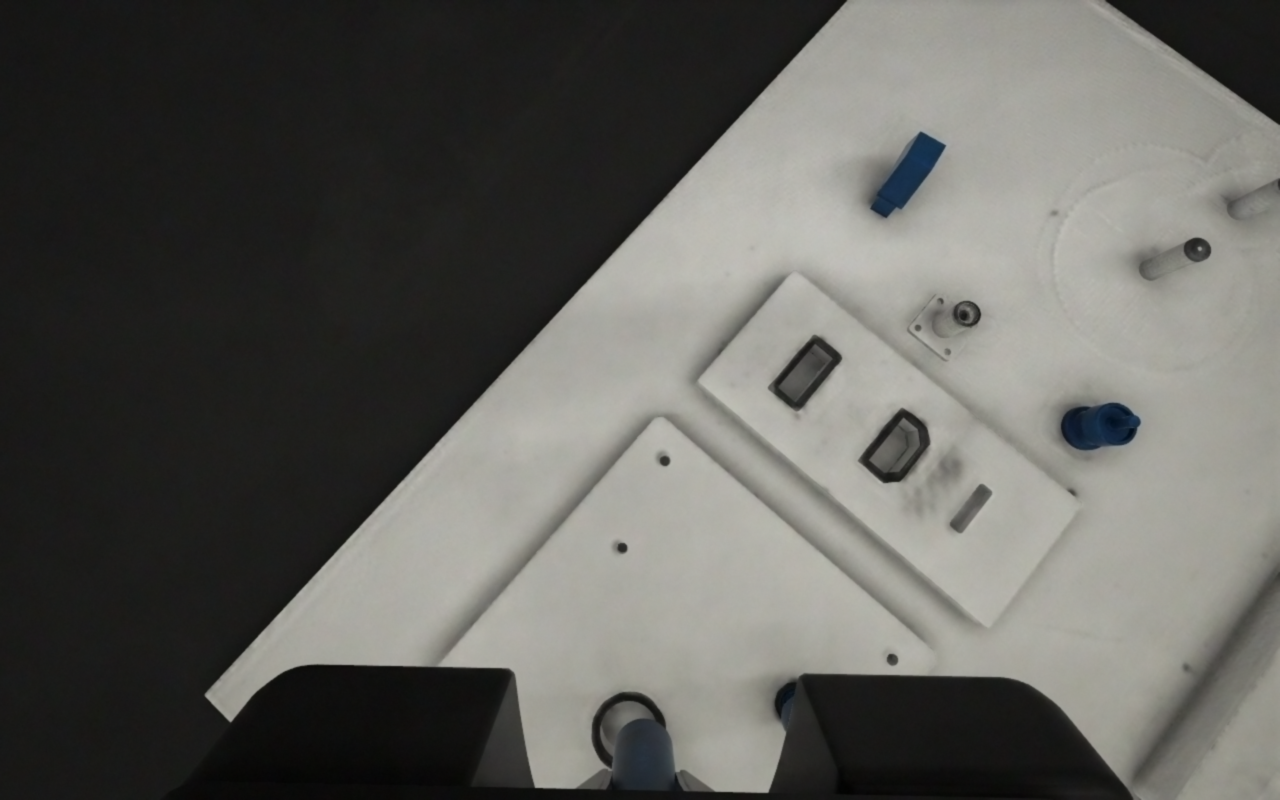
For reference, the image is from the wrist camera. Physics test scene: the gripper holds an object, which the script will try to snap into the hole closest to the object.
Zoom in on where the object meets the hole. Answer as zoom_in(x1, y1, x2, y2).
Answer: zoom_in(570, 650, 720, 800)
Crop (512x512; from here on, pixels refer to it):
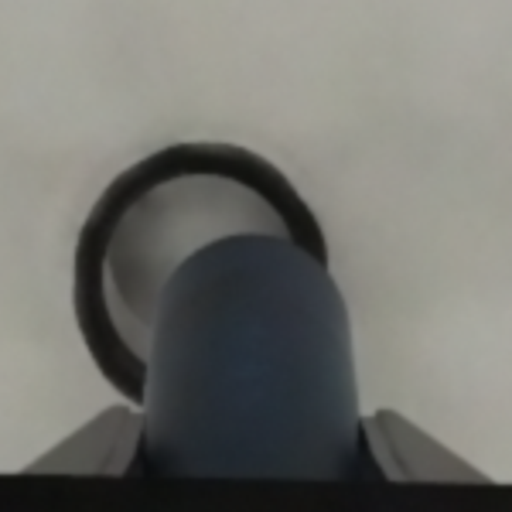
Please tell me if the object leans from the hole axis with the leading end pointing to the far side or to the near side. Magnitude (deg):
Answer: near side, 1°
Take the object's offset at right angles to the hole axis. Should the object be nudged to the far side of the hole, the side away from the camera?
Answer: Yes
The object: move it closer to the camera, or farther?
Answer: Farther
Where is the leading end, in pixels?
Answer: (250, 337)
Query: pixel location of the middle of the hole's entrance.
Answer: (201, 279)
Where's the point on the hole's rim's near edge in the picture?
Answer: (202, 173)
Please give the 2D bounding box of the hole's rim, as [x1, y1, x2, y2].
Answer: [102, 175, 300, 385]
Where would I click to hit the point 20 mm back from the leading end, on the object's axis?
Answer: (251, 463)
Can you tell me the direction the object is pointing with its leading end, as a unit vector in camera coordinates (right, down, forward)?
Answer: [0.00, 0.13, 0.99]
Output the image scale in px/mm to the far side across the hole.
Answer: 12.4
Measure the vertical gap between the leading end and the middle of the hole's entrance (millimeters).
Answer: 13.9 mm
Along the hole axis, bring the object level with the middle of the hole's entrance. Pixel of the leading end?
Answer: (249, 269)
